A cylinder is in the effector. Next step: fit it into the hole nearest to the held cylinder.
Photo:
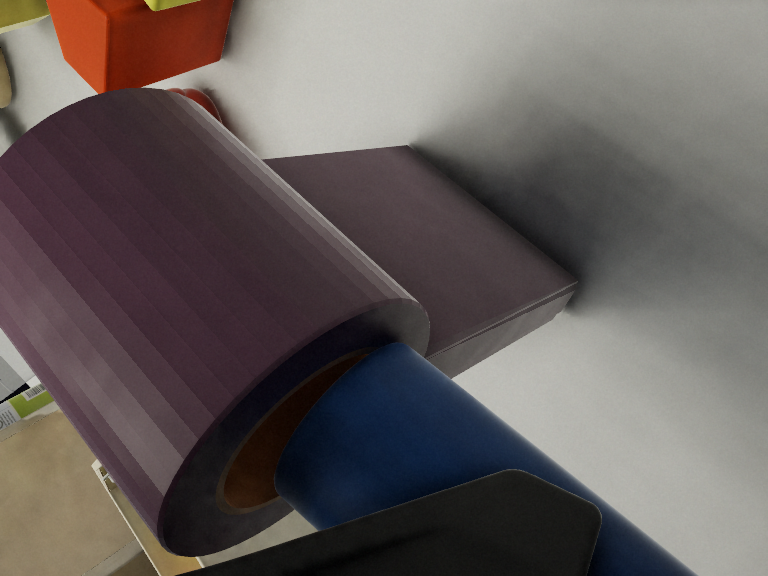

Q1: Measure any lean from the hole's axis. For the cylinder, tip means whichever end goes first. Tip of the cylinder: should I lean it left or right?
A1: Right.
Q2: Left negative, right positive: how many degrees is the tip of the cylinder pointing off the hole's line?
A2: -5°
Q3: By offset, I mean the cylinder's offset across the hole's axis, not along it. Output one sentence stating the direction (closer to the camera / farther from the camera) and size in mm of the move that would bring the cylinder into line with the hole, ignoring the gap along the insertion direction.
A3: Move it 1.4 mm closer to the camera.
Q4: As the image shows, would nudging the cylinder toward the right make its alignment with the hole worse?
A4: Yes
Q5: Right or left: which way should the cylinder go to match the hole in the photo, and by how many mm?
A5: Left, 5.3 mm
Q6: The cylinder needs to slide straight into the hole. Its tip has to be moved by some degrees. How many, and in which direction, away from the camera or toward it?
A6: 2 degrees, away from the camera.
